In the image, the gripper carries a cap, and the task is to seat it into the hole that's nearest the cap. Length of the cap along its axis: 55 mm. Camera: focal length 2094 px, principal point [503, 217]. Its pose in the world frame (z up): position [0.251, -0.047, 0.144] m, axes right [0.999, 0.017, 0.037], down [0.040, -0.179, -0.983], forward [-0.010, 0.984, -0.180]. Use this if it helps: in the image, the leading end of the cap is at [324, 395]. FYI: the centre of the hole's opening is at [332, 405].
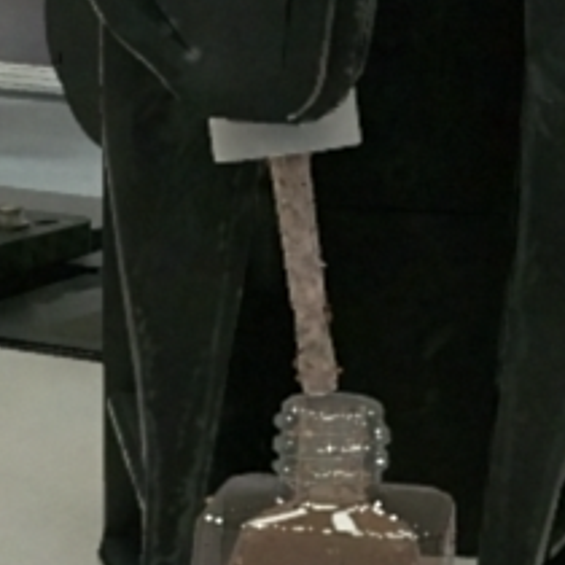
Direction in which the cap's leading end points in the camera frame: [0.13, 0.99, 0.07]
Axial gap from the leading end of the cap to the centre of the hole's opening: 2.5 mm
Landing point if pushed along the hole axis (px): [323, 418]
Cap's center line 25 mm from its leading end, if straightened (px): [329, 152]

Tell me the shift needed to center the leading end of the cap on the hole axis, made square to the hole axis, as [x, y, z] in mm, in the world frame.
[0.4, 5.3, 0.0]

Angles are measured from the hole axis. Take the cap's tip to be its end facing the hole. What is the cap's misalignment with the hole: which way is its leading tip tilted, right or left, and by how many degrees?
Right, 9 degrees

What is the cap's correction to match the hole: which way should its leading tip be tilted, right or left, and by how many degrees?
Left, 9 degrees

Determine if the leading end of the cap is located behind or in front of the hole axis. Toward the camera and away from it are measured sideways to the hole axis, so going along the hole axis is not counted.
In front

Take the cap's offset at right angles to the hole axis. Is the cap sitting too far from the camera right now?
No

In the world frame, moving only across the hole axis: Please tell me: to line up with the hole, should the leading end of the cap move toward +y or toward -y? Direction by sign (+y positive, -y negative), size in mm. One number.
+5.3

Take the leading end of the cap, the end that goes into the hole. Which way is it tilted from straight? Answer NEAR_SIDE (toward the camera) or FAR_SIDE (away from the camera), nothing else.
NEAR_SIDE

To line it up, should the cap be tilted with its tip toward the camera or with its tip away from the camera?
Tilt it 7° with its tip away from the camera.

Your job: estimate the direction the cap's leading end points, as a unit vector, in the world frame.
[0.16, -0.11, -0.98]
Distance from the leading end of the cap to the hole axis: 5.3 mm
